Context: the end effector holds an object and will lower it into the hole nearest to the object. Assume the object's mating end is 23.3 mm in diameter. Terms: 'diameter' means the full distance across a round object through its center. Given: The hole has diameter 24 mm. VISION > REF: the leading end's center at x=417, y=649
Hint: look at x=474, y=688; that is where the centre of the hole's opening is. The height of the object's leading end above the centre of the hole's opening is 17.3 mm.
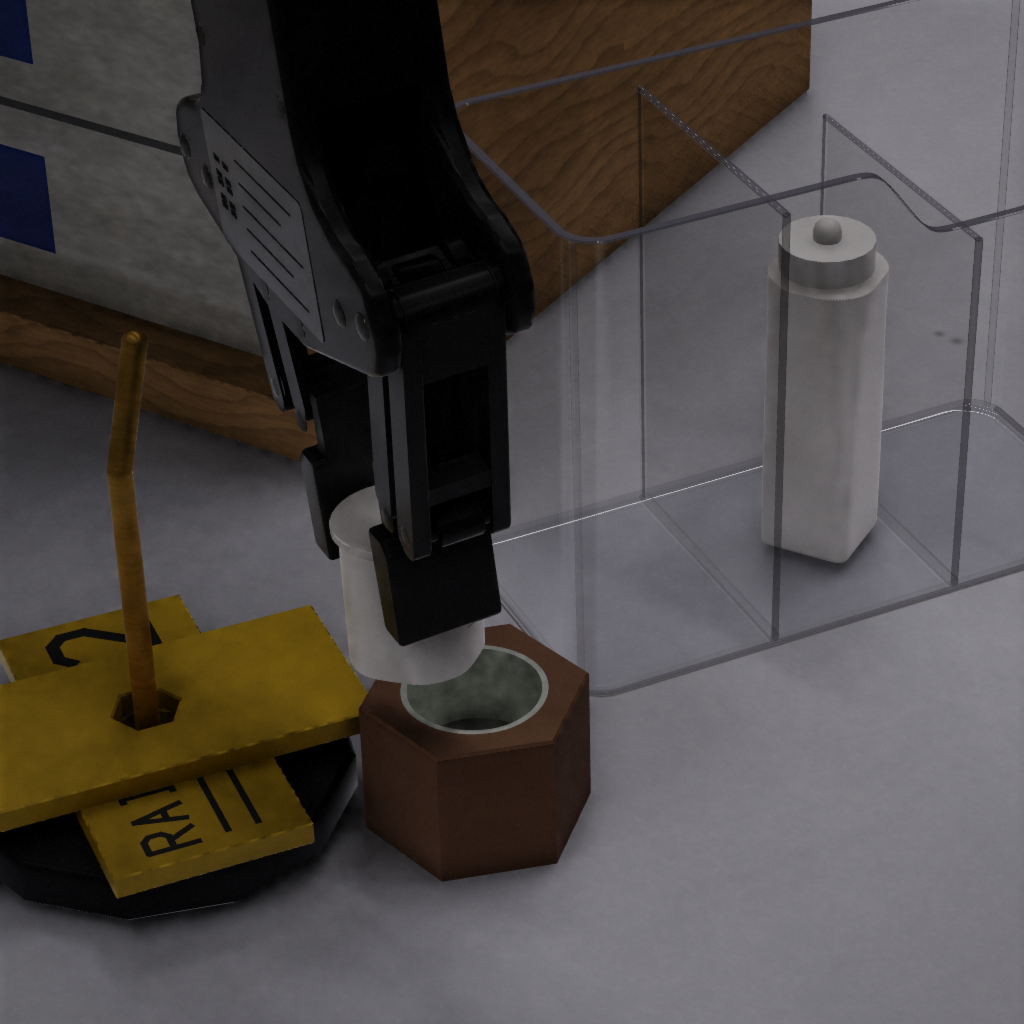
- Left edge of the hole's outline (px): x=406, y=691
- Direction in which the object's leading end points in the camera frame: [0.06, 0.87, 0.49]
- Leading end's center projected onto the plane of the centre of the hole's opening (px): x=421, y=729
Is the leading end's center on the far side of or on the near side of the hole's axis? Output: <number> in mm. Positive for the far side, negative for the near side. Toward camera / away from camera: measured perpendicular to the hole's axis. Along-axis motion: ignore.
-11.1
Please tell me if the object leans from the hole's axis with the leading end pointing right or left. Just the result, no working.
Right
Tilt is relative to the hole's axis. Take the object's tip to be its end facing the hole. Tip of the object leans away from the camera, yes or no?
No
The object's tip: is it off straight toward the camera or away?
Toward, by 4.7°.
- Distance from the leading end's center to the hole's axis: 14.6 mm
